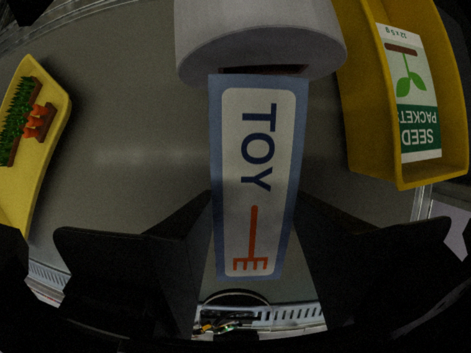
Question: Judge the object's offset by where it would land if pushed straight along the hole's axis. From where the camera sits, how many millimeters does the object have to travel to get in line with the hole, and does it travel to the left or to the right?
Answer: 2.7 mm, to the right
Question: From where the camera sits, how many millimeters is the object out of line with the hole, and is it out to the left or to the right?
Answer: 2.7 mm, to the left
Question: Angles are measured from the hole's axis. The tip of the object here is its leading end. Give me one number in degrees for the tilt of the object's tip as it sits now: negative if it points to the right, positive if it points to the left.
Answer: -9°
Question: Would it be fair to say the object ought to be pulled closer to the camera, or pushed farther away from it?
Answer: pushed
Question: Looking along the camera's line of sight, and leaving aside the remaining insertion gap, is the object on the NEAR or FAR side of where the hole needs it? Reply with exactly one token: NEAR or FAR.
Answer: NEAR
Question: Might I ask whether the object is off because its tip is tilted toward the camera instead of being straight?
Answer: Yes
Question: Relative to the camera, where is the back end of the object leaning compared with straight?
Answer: Away from the camera
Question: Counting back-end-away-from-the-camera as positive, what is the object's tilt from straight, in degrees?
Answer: 15 degrees
